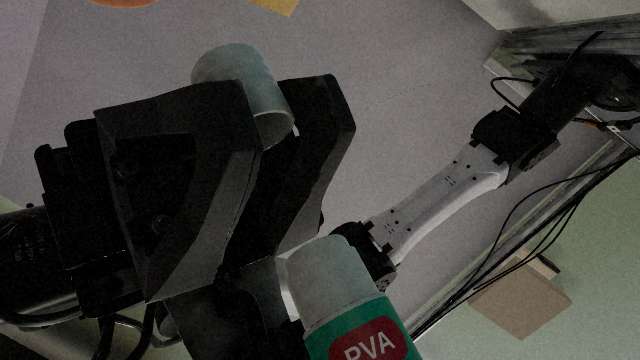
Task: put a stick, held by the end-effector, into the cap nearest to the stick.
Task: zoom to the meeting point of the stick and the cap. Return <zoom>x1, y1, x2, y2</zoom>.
<zoom>120, 30, 450, 360</zoom>
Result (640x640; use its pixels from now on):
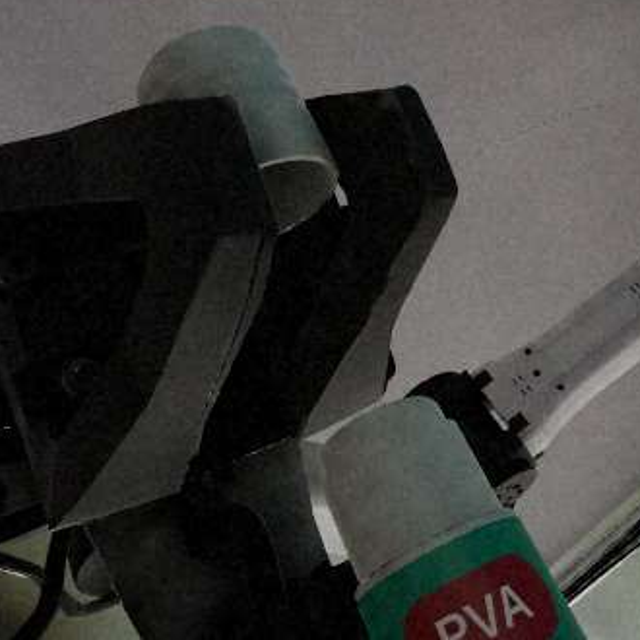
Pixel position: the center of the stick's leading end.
(377, 429)
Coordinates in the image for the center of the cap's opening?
(267, 204)
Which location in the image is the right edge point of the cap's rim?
(333, 175)
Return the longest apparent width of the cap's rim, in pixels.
145
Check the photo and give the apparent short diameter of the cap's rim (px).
66
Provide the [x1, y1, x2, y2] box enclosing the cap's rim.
[197, 159, 332, 243]
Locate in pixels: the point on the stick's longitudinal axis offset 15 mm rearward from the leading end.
(434, 550)
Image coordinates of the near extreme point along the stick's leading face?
(366, 407)
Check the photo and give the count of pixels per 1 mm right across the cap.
8.1
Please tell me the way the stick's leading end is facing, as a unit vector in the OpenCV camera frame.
[-0.42, -0.76, 0.49]
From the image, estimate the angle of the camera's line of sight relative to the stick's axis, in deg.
71
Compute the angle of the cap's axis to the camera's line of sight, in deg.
63
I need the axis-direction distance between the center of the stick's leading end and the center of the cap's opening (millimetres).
30.2
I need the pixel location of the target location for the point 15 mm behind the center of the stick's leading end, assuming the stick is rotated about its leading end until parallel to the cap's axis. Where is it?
(434, 551)
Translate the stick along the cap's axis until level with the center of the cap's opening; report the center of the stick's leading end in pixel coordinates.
(277, 219)
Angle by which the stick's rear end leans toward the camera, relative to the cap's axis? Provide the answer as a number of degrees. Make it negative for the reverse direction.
14
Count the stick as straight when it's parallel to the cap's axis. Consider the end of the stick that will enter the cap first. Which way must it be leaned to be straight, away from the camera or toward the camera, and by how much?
Toward the camera, 14°
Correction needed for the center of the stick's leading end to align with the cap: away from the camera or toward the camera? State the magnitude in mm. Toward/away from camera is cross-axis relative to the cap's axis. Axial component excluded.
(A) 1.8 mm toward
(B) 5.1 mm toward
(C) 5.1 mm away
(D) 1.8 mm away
B
